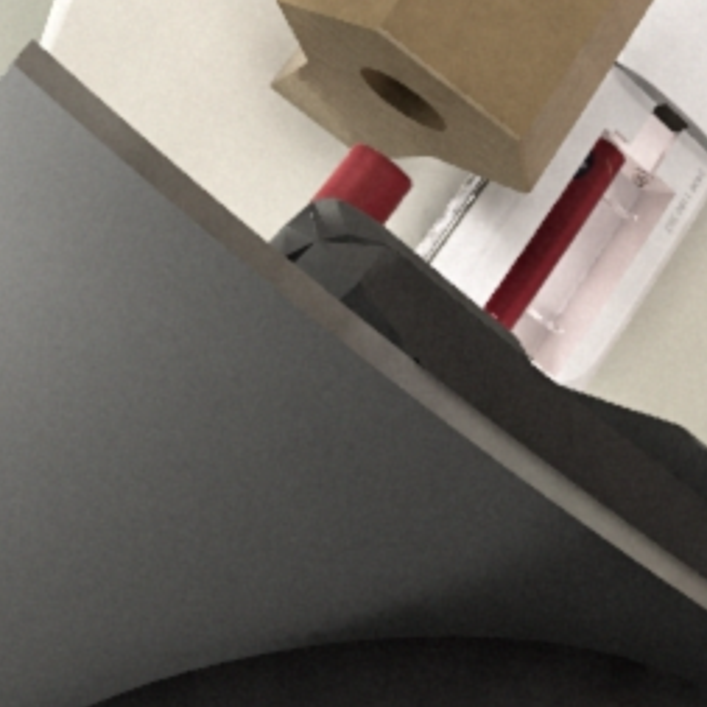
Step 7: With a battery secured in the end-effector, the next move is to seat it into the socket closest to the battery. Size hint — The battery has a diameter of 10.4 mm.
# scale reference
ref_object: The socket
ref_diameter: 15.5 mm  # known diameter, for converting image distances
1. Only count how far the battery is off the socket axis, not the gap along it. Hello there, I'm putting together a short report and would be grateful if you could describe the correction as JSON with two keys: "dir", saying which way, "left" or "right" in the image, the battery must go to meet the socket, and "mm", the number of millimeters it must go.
{"dir": "left", "mm": 3.2}
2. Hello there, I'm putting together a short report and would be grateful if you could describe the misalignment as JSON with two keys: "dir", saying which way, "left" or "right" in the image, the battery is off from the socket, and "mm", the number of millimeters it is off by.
{"dir": "right", "mm": 3.2}
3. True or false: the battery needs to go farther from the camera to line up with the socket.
True
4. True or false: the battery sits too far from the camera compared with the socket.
False
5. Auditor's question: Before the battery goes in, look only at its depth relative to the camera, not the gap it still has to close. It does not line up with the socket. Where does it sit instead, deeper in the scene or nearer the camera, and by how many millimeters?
Nearer the camera, 5.7 mm
